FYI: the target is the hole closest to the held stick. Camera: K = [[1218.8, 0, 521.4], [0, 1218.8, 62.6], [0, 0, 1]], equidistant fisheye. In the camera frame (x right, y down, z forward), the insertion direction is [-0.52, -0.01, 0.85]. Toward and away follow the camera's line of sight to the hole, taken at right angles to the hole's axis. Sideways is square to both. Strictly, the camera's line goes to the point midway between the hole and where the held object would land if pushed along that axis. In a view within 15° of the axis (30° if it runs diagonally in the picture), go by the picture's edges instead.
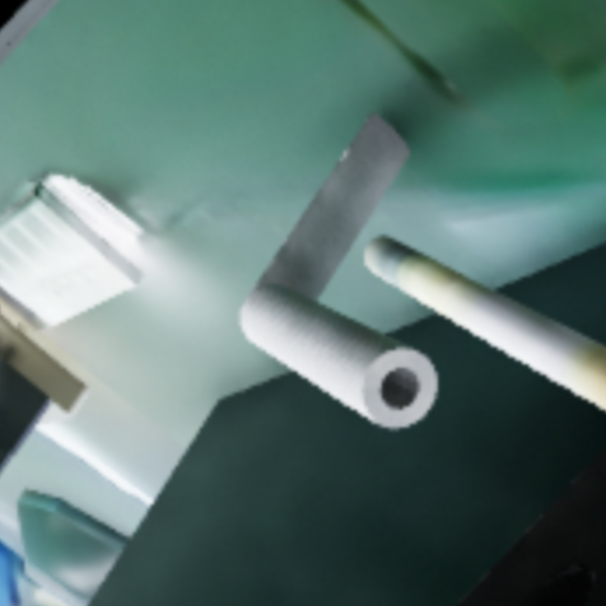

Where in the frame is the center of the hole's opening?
(400, 388)

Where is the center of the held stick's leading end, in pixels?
(382, 254)

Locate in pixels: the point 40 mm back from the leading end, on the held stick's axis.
(544, 345)

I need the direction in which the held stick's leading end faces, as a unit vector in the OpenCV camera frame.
[-0.48, -0.07, 0.88]

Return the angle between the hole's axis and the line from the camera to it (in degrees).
29.8 degrees

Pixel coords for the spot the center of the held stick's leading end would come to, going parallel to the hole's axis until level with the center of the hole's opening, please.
(370, 250)

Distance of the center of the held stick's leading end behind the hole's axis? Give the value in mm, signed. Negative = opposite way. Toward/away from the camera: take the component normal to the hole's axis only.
-12.0

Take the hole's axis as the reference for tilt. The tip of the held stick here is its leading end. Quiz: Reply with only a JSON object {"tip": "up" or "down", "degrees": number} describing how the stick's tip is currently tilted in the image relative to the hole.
{"tip": "up", "degrees": 4.5}

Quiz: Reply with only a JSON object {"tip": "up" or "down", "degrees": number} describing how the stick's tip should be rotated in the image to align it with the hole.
{"tip": "down", "degrees": 4.5}

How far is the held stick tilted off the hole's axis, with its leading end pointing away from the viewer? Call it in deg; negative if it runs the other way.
0.8

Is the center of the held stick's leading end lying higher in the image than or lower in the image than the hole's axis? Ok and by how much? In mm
higher, 14.4 mm

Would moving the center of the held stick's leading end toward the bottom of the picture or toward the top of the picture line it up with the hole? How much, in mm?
down, 14.4 mm
